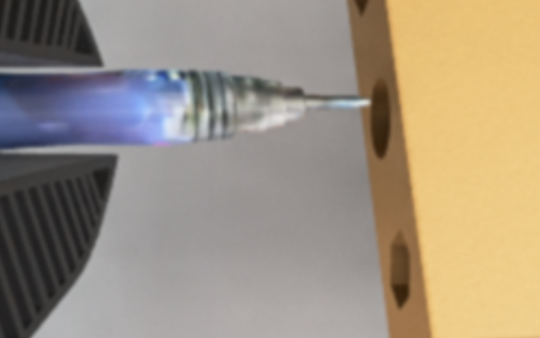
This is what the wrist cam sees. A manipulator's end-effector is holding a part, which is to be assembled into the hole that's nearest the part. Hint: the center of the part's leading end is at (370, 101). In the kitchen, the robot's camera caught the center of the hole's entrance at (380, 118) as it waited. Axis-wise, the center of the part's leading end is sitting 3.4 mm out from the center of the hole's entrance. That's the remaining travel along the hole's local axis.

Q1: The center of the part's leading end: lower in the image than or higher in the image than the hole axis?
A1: Higher

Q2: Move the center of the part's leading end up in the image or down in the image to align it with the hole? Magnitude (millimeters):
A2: Down, 3 mm

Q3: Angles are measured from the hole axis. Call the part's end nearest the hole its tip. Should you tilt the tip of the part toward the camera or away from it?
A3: toward

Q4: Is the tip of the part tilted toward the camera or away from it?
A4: away

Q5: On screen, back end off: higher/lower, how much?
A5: Lower, 3°

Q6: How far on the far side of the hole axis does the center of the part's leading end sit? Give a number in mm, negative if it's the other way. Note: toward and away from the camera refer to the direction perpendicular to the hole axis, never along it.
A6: -7

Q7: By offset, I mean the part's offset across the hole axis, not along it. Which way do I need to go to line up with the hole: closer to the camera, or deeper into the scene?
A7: Deeper into the scene.
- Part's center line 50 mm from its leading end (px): (32, 110)
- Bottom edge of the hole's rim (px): (380, 159)
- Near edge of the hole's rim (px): (390, 119)
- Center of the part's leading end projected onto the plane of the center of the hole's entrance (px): (391, 102)
